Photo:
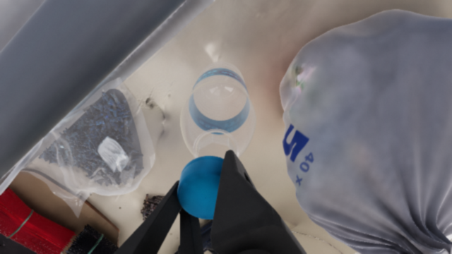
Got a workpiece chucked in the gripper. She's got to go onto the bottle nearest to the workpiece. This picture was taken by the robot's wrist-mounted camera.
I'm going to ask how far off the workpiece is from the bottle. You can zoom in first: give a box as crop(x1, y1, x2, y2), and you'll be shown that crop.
crop(150, 110, 270, 230)
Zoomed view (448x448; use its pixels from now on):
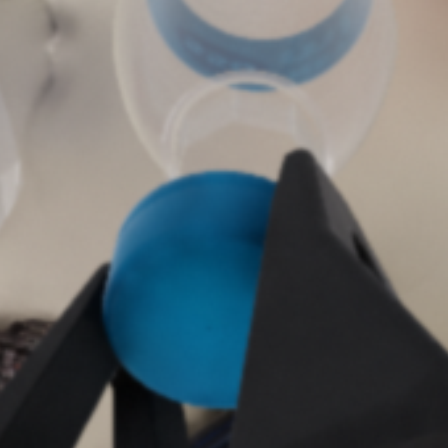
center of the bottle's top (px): [245, 187]
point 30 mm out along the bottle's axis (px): [238, 290]
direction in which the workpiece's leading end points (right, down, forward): [0.01, -0.46, 0.89]
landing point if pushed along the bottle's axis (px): [231, 199]
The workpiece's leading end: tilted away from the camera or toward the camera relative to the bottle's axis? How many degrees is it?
toward, 6°
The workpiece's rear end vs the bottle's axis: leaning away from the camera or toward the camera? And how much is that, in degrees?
away, 6°
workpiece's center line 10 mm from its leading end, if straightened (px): [221, 300]
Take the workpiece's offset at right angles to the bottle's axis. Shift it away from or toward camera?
Toward
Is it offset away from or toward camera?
Away
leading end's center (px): [225, 261]
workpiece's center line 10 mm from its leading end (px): [221, 306]
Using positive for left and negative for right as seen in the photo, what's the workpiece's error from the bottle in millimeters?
+2.1 mm
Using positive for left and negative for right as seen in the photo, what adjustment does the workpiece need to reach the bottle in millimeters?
-2.1 mm
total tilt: 6°
